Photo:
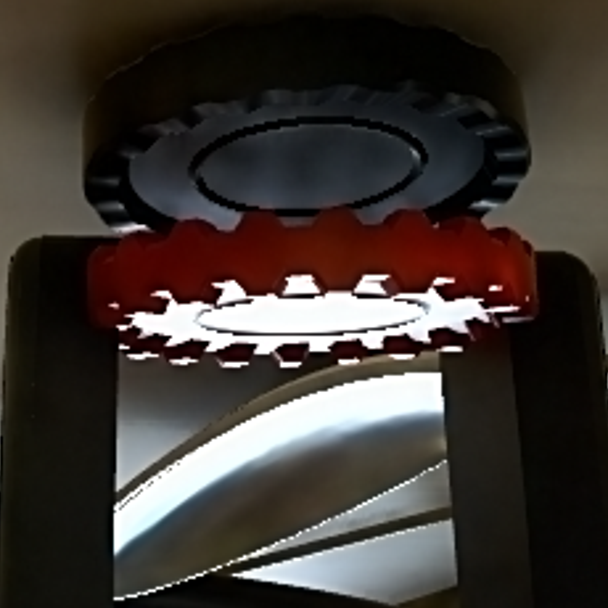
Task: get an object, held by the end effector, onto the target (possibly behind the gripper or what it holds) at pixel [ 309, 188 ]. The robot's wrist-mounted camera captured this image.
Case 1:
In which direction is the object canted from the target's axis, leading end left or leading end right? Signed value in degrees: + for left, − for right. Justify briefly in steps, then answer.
Leading end at [308, 259]
10 mm back along its center line: [314, 399]
If it were straight, that would be at [318, 395]
The difference has a component of 5.2 px left
At about 14.46 px/mm, that's 5.2 / 14.46 = 0.4 mm
Its tail end leans asin(0.4 / 10) = 2° that way, so its leading end points right
So: -2
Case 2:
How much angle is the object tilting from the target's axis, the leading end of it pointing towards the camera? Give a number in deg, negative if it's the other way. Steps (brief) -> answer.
If it were straight, the object would be seen about 69° from end-on
It's seen about 78° from end-on
Its tail end leans 78 - 69 = 9° farther from the camera, so its leading end points closer to the camera
So: 9
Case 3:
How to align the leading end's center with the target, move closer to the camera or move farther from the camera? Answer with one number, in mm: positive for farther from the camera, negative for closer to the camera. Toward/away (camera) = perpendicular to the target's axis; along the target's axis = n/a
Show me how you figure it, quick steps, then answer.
Leading end at [308, 259], target at [309, 188]
Gap along the axis ≈ 4.7 mm
Pushed straight on, it lands at [304, 198]
Its miss has a component of 9.5 px farther from the camera
Scale that way ≈ 5.43 px/mm
Offset = 9.5 / 5.43 = 1.7 mm
So: -1.7
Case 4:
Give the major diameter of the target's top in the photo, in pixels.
449 px
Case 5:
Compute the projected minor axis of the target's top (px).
179 px
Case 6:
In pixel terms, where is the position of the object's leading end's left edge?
[84, 267]
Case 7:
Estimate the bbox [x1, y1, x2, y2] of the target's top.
[83, 87, 532, 268]
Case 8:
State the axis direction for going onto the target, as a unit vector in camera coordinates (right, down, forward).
[-0.08, -0.92, 0.39]
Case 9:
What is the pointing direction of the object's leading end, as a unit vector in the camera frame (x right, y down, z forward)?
[-0.04, -0.97, 0.24]
